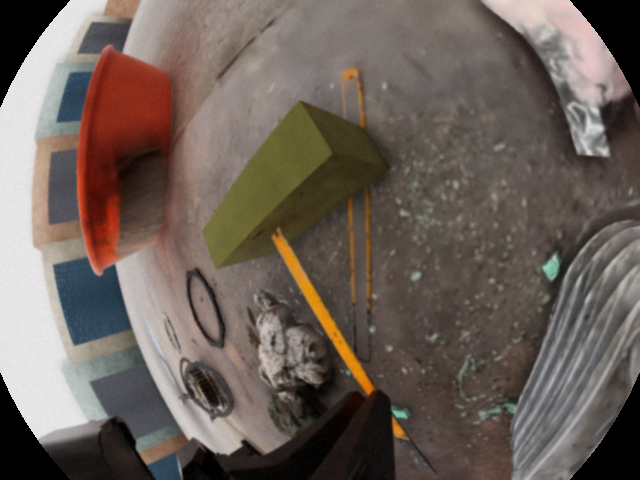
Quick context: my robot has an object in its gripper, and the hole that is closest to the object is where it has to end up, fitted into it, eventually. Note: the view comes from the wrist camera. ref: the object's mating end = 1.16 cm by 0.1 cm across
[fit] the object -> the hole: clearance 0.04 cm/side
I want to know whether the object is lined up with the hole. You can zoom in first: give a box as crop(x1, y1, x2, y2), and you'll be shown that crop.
crop(240, 190, 350, 300)
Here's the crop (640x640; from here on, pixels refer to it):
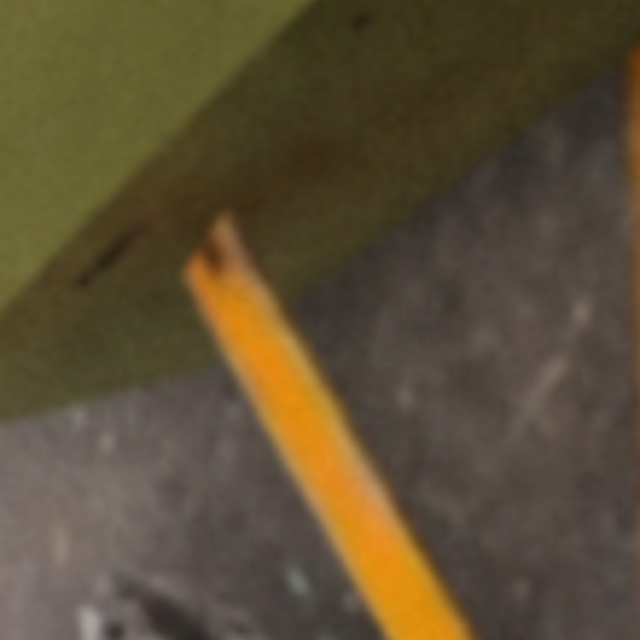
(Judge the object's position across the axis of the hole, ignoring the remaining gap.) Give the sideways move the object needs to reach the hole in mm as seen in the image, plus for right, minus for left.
-7.6 mm
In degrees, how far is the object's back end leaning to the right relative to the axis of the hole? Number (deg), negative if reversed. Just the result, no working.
+5
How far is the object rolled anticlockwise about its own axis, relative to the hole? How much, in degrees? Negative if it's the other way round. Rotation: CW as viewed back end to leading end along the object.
+13
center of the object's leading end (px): [205, 242]
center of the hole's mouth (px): [113, 253]
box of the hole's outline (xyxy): [76, 218, 152, 285]
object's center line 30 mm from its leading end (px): [383, 553]
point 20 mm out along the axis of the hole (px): [207, 467]
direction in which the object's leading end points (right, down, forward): [-0.51, -0.85, 0.16]
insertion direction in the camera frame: [-0.43, -0.89, 0.17]
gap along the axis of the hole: 2.6 mm
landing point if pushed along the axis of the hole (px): [193, 215]
